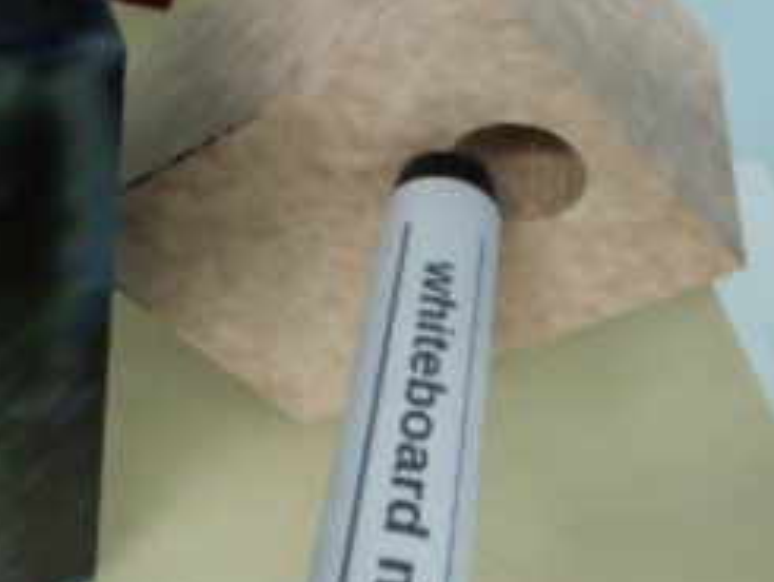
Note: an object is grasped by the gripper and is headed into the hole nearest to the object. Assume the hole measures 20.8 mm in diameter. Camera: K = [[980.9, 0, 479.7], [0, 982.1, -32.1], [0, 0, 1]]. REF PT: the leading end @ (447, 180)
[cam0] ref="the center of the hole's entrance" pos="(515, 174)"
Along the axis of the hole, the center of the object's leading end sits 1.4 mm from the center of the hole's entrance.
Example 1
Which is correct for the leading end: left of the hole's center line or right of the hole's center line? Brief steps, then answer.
Leading end at (447, 180), hole at (515, 174)
Gap along the axis ≈ 1.4 mm
Pushed straight in, it lands at (449, 173)
Its miss has a component of 66.1 px left
Scale that way ≈ 6.84 px/mm
Offset = 66.1 / 6.84 = 9.7 mm
Answer: left

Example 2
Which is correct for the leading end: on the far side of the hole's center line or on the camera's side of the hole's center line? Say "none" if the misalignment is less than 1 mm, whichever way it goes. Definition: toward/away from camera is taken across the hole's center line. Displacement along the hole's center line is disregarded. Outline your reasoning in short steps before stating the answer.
Leading end at (447, 180), hole at (515, 174)
Gap along the axis ≈ 1.4 mm
Pushed straight in, it lands at (449, 173)
Its miss has a component of 7.8 px away from the camera
Scale that way ≈ 4.66 px/mm
Offset = 7.8 / 4.66 = 1.7 mm
Answer: far side

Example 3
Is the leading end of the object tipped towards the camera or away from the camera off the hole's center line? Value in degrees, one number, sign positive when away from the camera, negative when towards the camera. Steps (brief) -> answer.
If it were straight, the object would be seen about 49° from end-on
It's seen about 49° from end-on
Its tail end leans 49 - 49 = 0°
Answer: 0
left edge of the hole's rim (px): (444, 164)
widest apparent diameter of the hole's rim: 144 px
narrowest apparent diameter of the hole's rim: 98 px
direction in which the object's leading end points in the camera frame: [0.09, -0.59, 0.80]
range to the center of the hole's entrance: 14.6 cm
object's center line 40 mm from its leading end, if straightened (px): (401, 450)
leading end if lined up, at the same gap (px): (514, 182)
